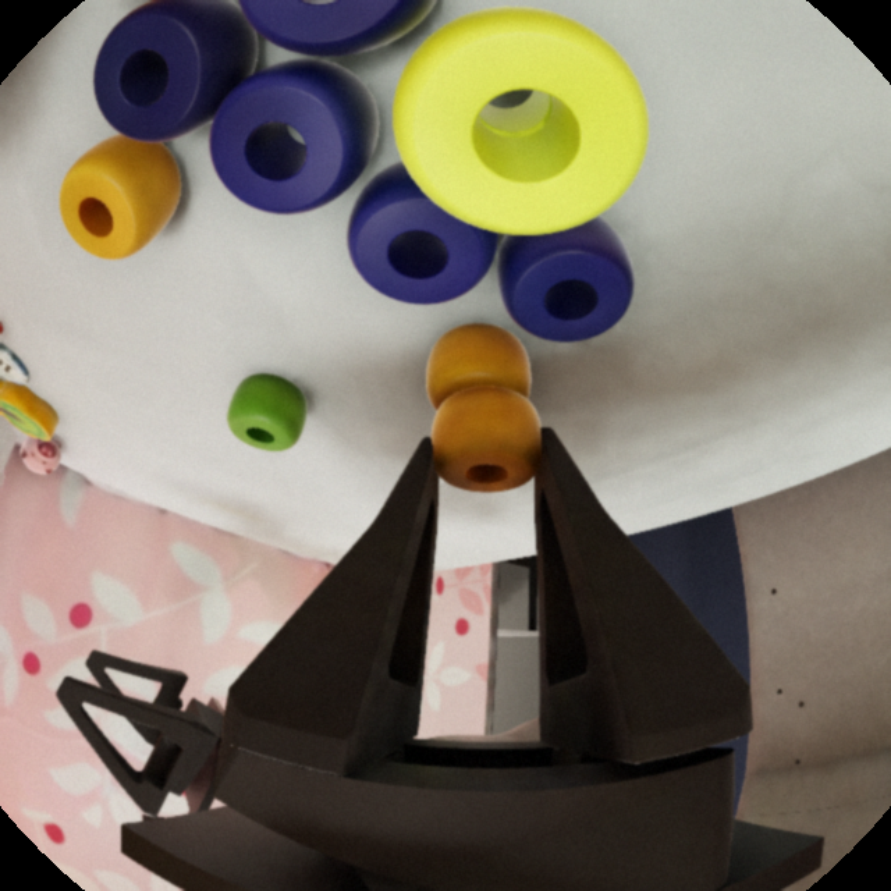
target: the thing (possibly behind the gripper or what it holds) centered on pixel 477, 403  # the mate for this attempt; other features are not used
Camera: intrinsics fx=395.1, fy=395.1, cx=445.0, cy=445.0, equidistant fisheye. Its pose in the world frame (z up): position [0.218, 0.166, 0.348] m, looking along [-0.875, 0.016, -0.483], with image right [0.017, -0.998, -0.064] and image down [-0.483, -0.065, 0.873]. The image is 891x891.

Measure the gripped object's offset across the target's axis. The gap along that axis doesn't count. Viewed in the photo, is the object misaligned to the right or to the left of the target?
Right
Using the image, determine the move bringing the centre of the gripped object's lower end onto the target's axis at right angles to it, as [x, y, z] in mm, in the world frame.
[3.3, 2.6, 0.0]
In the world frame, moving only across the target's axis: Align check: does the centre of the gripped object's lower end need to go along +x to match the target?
Yes
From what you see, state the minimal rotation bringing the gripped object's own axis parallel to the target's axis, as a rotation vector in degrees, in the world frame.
[-1, -1, 0]
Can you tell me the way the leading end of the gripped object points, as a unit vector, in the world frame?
[-0.01, 0.01, -1.00]
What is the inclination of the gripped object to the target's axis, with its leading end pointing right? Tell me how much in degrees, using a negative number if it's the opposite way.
-1
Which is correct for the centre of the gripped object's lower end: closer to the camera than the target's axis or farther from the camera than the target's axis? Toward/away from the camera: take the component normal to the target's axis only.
Farther
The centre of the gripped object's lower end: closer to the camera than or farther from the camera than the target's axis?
Farther
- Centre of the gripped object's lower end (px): (486, 412)
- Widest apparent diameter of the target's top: 96 px
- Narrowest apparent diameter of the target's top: 55 px
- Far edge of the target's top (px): (477, 429)
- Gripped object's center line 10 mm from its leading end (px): (486, 444)
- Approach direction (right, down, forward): [0.06, -0.87, 0.48]
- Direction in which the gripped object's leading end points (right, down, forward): [0.05, -0.87, 0.49]
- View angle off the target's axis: 55°
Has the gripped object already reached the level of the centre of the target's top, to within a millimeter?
Yes
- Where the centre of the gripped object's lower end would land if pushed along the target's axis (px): (486, 411)
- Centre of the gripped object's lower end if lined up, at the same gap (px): (477, 404)
